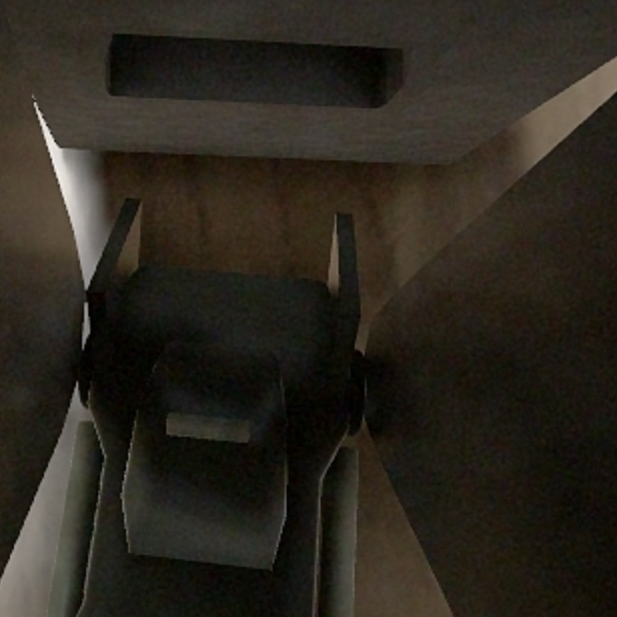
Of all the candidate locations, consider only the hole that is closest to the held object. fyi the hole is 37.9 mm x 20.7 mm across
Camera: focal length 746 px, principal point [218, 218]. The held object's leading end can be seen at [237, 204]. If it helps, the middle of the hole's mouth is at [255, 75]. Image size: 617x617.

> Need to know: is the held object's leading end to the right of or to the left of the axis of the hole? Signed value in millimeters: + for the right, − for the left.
-2.1

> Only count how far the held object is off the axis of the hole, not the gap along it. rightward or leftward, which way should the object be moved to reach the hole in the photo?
rightward

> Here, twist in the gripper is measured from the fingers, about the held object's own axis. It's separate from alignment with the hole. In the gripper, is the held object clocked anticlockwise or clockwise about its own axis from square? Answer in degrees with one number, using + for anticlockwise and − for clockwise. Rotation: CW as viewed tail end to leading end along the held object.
9

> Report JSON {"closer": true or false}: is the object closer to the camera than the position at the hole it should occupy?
{"closer": false}

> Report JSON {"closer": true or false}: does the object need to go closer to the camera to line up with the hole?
{"closer": true}

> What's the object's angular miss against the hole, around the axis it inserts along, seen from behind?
9 degrees counterclockwise

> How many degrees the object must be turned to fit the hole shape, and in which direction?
9° clockwise

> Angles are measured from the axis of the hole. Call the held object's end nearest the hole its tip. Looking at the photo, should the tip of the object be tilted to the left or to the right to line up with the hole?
To the left.

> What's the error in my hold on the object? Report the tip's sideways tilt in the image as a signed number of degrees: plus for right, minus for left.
4°

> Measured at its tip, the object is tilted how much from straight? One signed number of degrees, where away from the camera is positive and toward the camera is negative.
+9°

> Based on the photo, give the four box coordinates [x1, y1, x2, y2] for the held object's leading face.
[124, 195, 353, 214]

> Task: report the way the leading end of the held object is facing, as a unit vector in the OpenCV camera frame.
[0.10, -0.94, 0.33]

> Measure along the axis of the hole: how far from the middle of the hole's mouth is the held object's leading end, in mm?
14.1 mm

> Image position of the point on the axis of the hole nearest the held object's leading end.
[254, 186]

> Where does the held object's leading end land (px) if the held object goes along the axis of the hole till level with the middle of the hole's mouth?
[239, 105]
